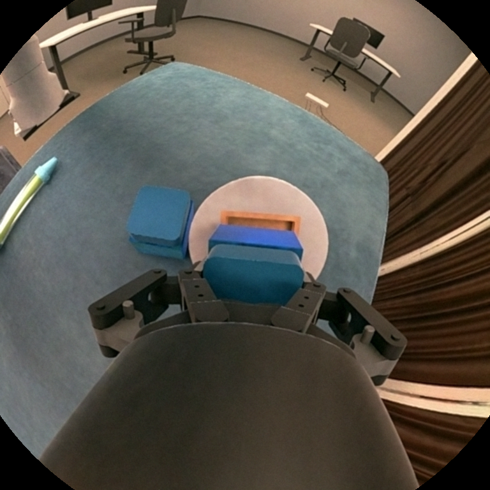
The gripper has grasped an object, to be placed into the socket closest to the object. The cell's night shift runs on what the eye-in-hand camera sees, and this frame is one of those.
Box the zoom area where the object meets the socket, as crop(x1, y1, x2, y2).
crop(190, 190, 330, 330)
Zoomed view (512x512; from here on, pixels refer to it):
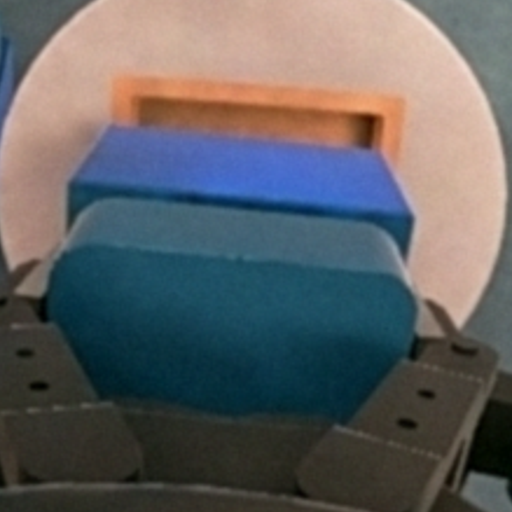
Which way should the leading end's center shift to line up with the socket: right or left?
right
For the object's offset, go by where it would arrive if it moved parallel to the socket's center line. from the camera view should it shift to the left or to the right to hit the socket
to the right
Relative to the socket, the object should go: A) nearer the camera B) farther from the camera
A
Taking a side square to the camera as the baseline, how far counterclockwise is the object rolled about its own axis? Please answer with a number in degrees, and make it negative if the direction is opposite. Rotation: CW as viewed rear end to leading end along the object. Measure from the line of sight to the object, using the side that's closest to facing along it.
-1
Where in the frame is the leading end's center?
[232, 264]
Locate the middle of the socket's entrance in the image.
[248, 222]
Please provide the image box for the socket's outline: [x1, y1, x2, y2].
[127, 94, 385, 334]
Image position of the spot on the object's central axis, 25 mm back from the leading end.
[228, 317]
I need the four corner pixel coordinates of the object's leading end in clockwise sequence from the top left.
[105, 123], [385, 151], [341, 384], [99, 359]
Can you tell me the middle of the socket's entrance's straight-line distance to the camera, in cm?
19.6 cm
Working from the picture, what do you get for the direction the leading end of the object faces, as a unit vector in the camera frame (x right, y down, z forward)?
[0.07, -0.36, 0.93]
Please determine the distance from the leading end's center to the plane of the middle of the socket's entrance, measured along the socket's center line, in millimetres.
22.2
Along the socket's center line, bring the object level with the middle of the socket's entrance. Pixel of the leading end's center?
[236, 226]
